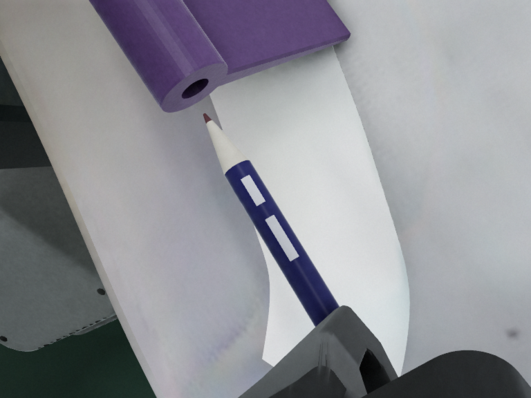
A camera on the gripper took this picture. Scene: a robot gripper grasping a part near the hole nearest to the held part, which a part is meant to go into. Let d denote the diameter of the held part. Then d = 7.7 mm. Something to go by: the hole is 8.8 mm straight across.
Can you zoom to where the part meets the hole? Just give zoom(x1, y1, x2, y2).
zoom(120, 50, 300, 230)
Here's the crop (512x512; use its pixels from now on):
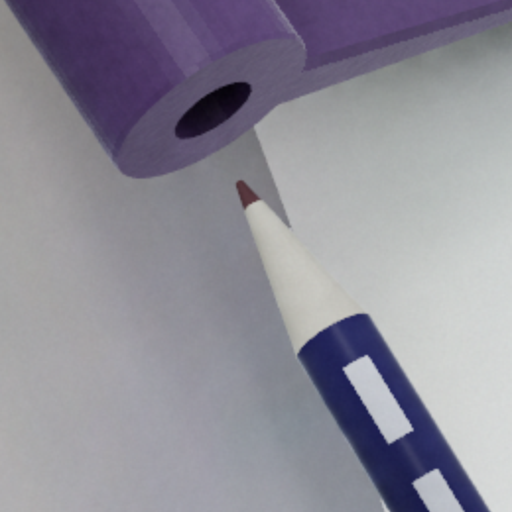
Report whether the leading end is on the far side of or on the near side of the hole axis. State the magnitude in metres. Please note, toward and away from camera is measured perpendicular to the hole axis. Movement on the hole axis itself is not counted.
0.0051 m to the near side
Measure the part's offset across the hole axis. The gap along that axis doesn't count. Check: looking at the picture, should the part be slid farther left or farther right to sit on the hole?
Farther right
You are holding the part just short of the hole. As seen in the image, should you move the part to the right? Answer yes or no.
Yes
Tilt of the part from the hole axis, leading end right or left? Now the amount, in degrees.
3 deg right
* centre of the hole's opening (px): (213, 110)
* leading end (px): (238, 180)
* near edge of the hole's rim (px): (204, 96)
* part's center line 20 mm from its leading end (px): (346, 358)
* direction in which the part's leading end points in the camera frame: [-0.51, -0.83, 0.22]
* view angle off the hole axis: 70 deg
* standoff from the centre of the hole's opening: 0.0089 m
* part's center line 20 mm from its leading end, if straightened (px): (356, 356)
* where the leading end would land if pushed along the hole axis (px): (186, 105)
